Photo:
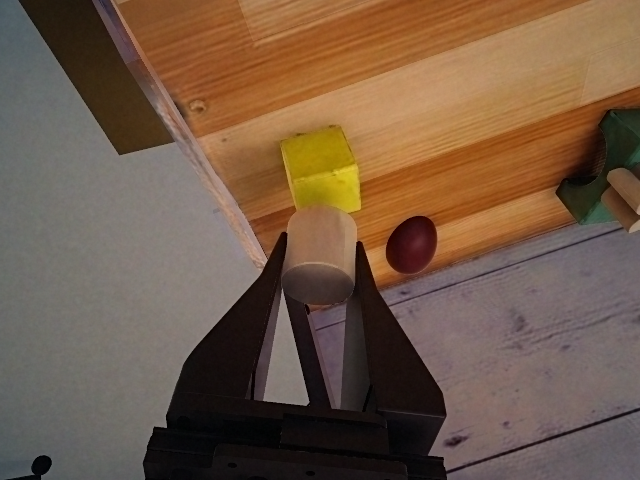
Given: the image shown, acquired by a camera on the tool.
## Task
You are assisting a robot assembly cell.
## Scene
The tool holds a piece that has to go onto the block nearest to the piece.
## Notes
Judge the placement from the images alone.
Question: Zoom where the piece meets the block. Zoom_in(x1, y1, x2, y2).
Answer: zoom_in(160, 130, 380, 350)
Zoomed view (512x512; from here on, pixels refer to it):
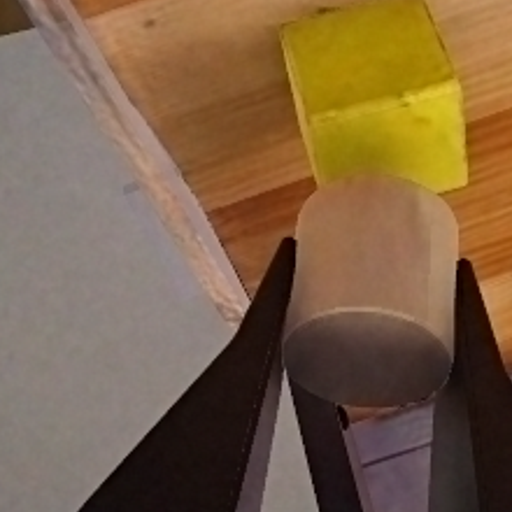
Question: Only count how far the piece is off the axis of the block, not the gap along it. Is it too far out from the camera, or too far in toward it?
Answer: Too far in toward the camera, 1.7 mm.
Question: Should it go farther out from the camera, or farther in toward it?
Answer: Farther out from the camera, 1.7 mm.
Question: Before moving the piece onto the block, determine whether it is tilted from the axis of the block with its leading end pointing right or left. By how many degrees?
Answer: Right, 17°
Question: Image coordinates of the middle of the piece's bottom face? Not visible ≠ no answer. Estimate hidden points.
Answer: [378, 226]
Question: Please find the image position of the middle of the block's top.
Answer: [392, 157]
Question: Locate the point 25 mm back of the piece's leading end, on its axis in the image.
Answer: [368, 339]
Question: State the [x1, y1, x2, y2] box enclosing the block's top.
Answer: [305, 84, 470, 224]
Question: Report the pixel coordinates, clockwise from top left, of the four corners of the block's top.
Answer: [305, 126], [460, 84], [470, 186], [330, 224]
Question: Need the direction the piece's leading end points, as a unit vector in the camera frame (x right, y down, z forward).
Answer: [0.07, -0.76, 0.64]
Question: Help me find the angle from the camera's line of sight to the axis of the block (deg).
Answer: 47°
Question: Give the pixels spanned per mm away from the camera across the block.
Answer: 3.6
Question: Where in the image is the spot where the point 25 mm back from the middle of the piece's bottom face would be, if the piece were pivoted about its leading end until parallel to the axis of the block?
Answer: [414, 335]
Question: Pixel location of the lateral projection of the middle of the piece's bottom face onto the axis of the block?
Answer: [415, 220]
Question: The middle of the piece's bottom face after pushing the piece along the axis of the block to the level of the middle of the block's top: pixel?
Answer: [357, 163]
